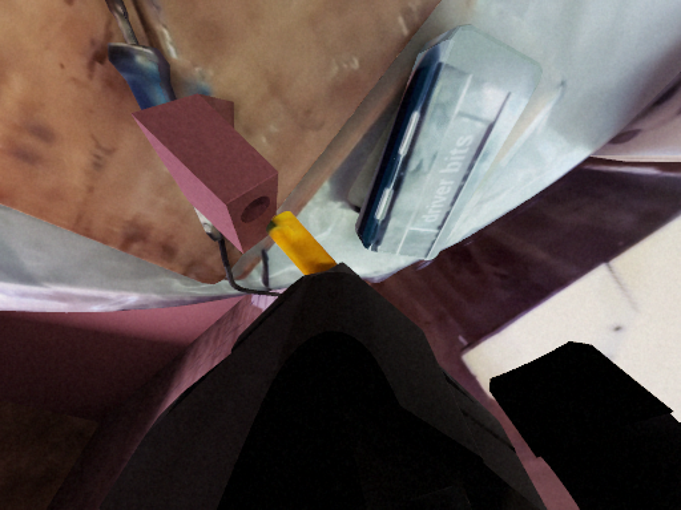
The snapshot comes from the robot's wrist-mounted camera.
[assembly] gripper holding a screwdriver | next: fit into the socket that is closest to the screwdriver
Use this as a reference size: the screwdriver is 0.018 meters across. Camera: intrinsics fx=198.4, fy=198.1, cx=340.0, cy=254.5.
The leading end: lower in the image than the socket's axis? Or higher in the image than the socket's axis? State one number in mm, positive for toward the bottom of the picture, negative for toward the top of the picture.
-4.1
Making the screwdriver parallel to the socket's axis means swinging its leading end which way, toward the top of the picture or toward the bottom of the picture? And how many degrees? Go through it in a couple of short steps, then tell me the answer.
Leading end at [273, 216]
30 mm back along its center line: [307, 254]
If it were straight, that would be at [311, 252]
The difference has a component of 3.8 px toward the bottom of the picture
At about 1.77 px/mm, that's 3.8 / 1.77 = 2.1 mm
Its rear end leans asin(2.1 / 30) = 4° that way, so its leading end points toward the top of the picture
Final answer: 4 degrees down
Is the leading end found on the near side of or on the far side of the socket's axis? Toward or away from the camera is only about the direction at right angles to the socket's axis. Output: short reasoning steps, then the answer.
Leading end at [273, 216], socket at [256, 209]
Gap along the axis ≈ 5.9 mm
Pushed straight in, it lands at [266, 208]
Its miss has a component of 6.2 px to the far side
Scale that way ≈ 0.79 px/mm
Offset = 6.2 / 0.79 = 7.8 mm
Final answer: far side
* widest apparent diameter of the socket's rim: 36 px
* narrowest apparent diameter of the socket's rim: 16 px
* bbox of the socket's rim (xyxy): [241, 195, 270, 222]
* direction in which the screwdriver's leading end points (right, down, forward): [-0.67, -0.74, 0.08]
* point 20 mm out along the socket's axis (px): [283, 235]
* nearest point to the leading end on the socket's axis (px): [264, 217]
